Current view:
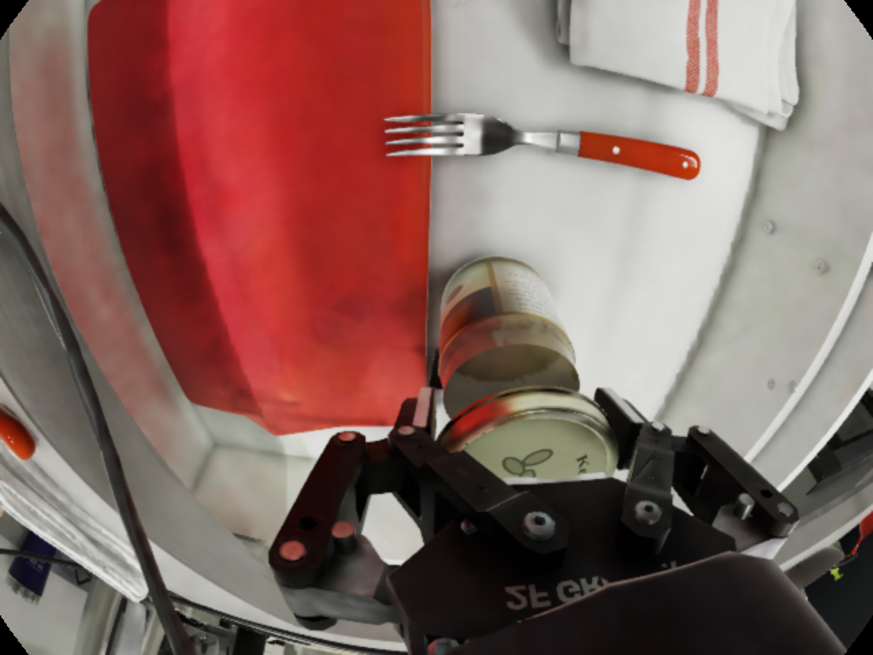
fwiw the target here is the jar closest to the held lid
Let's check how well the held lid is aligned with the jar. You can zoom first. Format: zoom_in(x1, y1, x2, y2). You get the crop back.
zoom_in(330, 270, 670, 610)
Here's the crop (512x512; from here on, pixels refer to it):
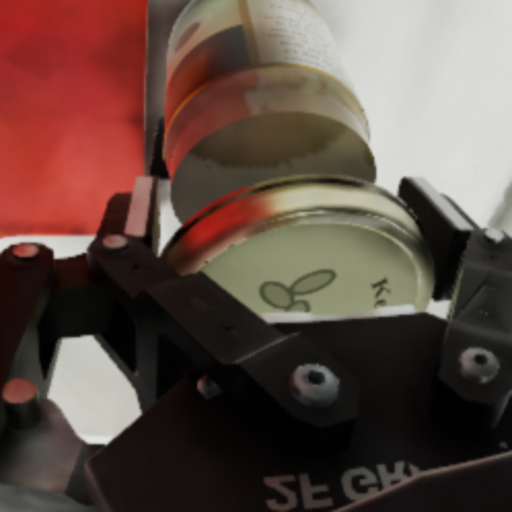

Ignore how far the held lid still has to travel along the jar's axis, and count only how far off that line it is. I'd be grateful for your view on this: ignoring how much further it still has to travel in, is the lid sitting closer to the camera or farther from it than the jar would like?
closer

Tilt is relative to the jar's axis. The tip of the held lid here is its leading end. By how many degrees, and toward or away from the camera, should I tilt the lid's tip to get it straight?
10 degrees, toward the camera.

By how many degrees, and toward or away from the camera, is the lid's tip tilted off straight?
10 degrees, away from the camera.

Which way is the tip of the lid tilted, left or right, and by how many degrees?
Left, 2 degrees

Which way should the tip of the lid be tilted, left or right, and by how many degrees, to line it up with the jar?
Right, 2 degrees

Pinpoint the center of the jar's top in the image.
[275, 193]

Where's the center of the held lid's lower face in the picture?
[292, 288]

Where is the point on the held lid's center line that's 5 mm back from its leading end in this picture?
[295, 301]

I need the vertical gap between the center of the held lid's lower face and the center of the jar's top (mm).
39.0

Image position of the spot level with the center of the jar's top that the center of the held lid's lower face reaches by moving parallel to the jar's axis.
[275, 184]

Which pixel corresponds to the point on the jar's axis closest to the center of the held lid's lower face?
[291, 296]
